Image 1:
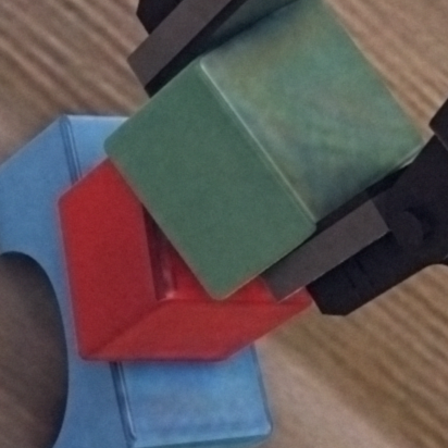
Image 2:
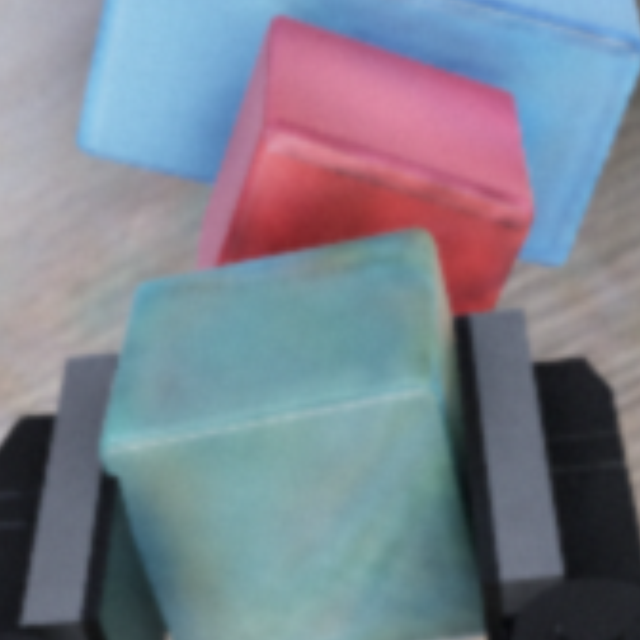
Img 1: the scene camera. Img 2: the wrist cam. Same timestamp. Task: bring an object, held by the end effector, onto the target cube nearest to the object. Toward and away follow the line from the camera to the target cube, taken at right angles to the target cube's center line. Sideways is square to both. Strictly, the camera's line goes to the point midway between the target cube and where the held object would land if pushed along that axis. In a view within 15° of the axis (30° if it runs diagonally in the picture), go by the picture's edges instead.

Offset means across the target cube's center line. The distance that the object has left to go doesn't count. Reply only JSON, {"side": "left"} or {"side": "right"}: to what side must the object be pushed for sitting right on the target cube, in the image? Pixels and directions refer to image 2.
{"side": "right"}
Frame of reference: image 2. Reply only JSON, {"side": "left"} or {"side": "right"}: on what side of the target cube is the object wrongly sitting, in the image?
{"side": "left"}
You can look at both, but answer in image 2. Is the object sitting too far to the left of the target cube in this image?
Yes
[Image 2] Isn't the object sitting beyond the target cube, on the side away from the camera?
Yes
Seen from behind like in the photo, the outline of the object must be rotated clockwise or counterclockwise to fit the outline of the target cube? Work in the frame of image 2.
clockwise
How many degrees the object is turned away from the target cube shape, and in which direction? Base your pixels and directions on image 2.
32.6° counterclockwise
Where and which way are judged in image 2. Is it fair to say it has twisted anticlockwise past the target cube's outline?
Yes
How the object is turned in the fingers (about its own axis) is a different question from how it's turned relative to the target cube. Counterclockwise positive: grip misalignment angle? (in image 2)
+5.5°
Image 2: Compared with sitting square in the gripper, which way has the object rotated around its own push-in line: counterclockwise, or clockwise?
It has rotated counterclockwise, by 5.5 degrees.
